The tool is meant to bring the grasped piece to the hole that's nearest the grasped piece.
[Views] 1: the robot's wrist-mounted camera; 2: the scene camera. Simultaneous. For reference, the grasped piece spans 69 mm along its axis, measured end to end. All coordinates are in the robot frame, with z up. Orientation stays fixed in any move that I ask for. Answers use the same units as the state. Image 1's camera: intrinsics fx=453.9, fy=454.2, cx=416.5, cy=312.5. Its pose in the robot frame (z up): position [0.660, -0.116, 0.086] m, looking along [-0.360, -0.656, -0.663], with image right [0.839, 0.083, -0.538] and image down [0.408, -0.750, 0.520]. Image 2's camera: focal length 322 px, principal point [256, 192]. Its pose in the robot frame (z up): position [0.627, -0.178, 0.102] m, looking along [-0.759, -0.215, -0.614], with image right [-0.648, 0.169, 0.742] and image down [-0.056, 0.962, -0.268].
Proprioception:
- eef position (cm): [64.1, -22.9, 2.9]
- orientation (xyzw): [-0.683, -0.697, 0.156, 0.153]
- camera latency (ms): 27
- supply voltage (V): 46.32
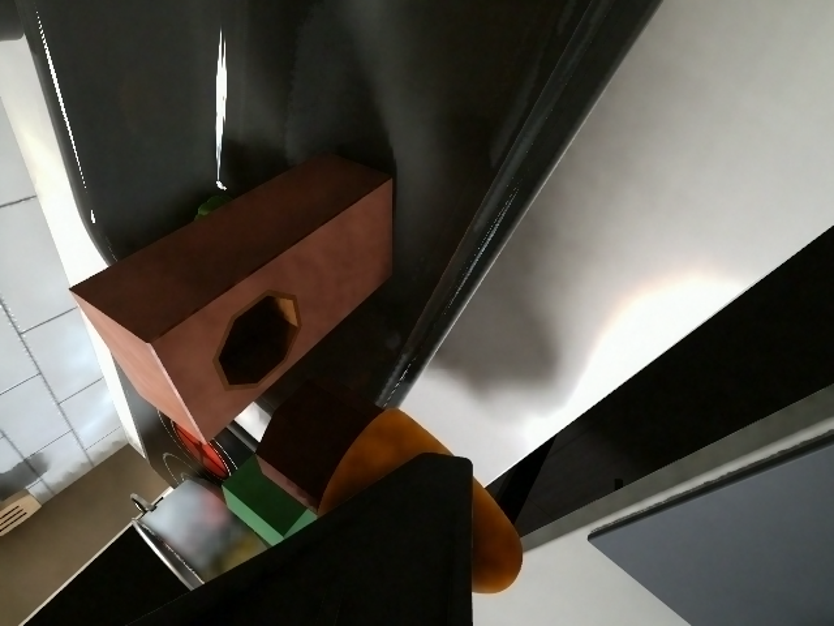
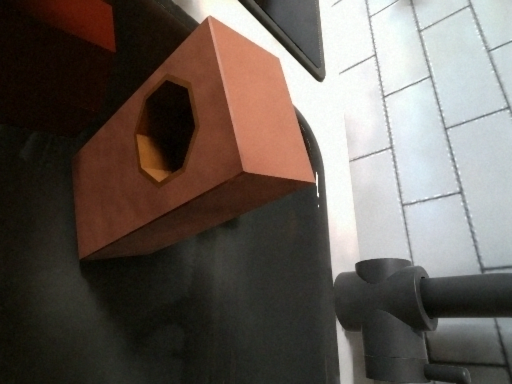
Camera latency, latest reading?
27 ms
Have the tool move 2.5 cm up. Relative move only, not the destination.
[0.0, 0.0, 2.5]
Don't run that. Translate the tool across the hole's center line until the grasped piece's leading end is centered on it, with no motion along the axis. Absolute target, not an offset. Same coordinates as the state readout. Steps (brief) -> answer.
Now at [64.1, -22.9, 2.9]
Move by [0.0, 0.2, -1.6]
x: 64.1 + 0.0 = 64.1
y: -22.9 + 0.2 = -22.7
z: 2.9 - 1.6 = 1.3
Answer: [64.1, -22.7, 1.3]
